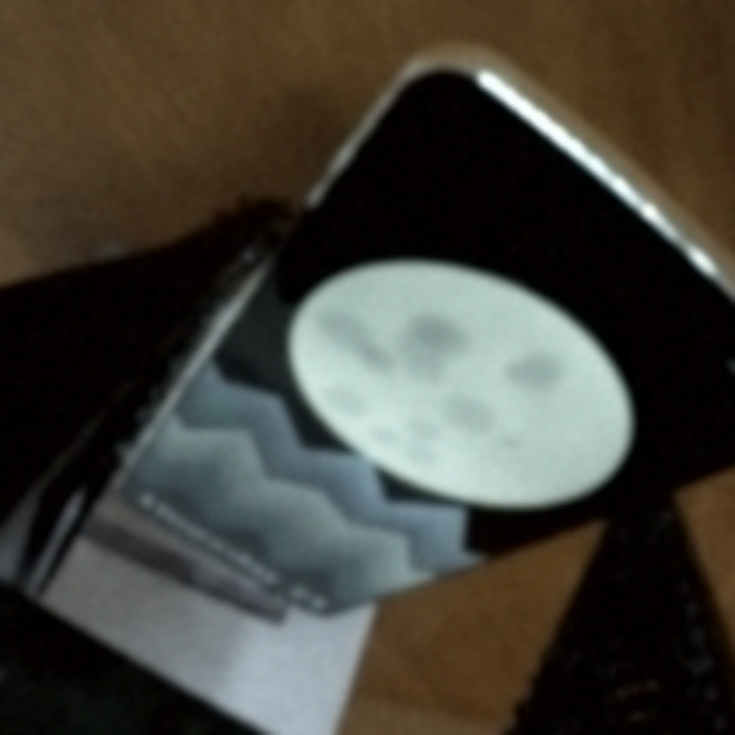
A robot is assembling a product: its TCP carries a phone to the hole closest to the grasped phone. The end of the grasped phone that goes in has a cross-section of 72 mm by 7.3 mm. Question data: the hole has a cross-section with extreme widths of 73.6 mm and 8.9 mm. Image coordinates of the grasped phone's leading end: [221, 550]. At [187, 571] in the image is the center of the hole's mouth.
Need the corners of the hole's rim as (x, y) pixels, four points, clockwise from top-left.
[88, 511], [291, 603], [282, 628], [77, 536]
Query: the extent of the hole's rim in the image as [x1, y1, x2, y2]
[77, 511, 291, 628]
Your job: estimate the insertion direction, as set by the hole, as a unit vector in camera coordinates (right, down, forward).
[-0.35, 0.26, 0.90]
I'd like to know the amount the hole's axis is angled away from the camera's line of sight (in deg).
17.1
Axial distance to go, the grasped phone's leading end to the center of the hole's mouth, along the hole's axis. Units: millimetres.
Unclear from this far: probably 13 to 39 mm. A closer look would help.
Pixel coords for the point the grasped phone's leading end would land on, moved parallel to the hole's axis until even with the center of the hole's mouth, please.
[193, 568]
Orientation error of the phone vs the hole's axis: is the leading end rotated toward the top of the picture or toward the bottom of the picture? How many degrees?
2.1° down
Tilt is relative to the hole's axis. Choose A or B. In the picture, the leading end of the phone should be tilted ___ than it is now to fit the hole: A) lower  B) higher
B
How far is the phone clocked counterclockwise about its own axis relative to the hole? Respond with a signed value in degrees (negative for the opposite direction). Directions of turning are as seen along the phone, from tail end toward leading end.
-6.4
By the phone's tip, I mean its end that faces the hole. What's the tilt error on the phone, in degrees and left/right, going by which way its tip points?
1.8° left
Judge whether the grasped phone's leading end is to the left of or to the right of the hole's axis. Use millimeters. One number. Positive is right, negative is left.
2.3
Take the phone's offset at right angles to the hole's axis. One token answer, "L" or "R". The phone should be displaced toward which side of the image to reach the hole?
L
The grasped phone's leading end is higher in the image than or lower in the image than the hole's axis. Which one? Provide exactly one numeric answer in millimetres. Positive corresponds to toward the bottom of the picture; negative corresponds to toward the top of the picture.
-1.2
